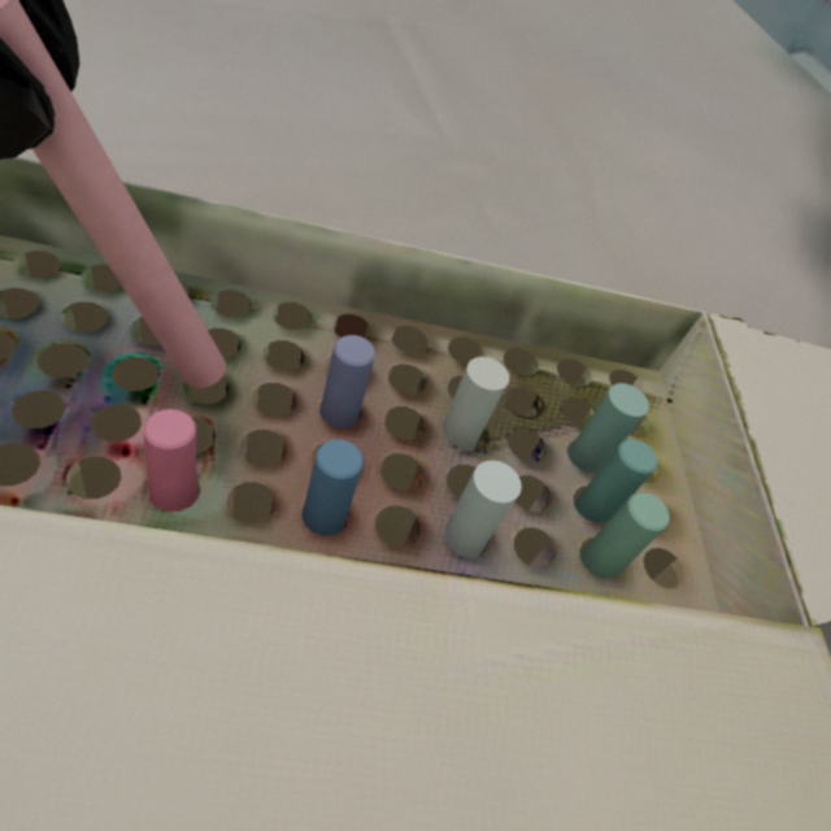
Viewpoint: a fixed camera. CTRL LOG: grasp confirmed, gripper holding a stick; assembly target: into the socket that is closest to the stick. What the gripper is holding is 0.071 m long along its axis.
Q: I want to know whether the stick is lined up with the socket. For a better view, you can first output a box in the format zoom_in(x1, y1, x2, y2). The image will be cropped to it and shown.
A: zoom_in(110, 250, 280, 420)
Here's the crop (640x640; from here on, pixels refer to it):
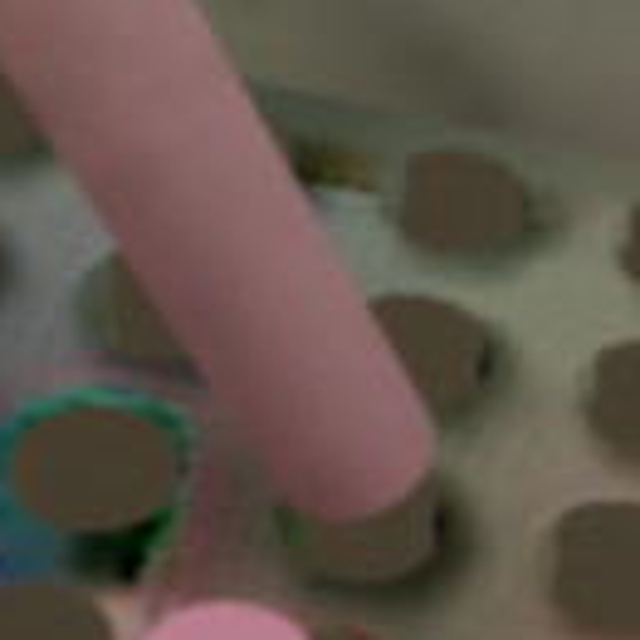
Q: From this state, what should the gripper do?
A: Swing the stick's top 21° right and 3° away from the camera, pivoting on its bottom. Then push it straight in.
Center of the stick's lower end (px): (354, 453)
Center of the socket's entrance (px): (360, 516)
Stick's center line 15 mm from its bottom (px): (239, 264)
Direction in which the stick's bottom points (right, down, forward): [0.11, 0.54, 0.84]
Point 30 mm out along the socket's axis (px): (368, 80)
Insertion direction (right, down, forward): [-0.24, 0.61, 0.75]
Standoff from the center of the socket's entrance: 4.8 mm
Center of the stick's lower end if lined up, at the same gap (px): (361, 456)
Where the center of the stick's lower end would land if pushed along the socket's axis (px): (353, 513)
